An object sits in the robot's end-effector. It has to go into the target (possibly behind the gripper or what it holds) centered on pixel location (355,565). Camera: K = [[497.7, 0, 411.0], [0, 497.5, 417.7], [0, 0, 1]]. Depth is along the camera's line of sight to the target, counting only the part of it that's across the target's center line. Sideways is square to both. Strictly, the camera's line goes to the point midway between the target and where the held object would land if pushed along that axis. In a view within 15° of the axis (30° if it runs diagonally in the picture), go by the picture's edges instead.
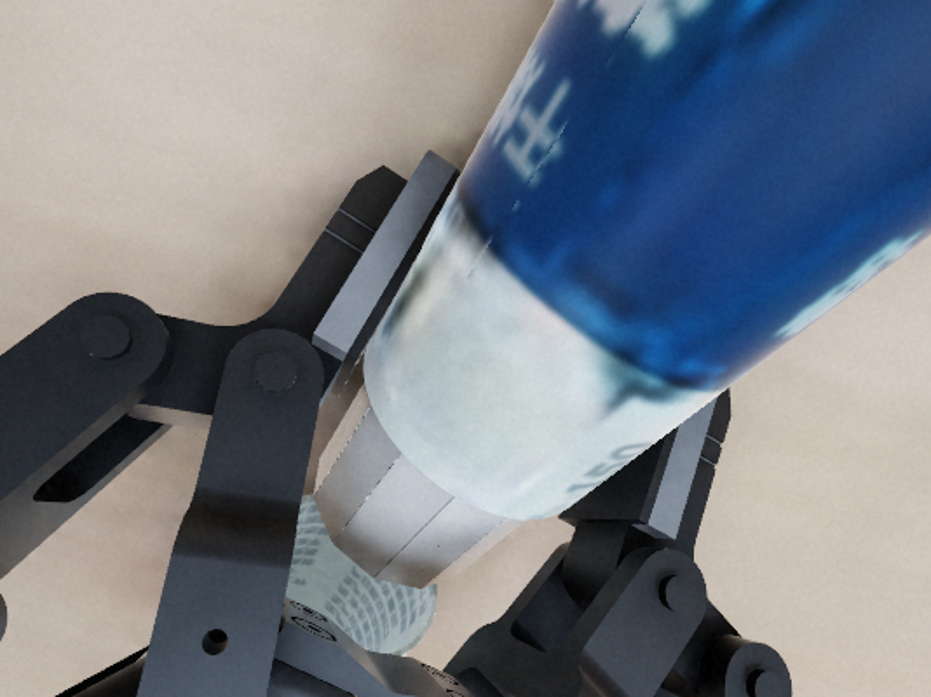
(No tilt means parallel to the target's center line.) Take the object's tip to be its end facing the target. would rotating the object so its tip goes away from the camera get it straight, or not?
no
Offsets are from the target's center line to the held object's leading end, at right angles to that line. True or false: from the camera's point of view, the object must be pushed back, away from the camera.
False
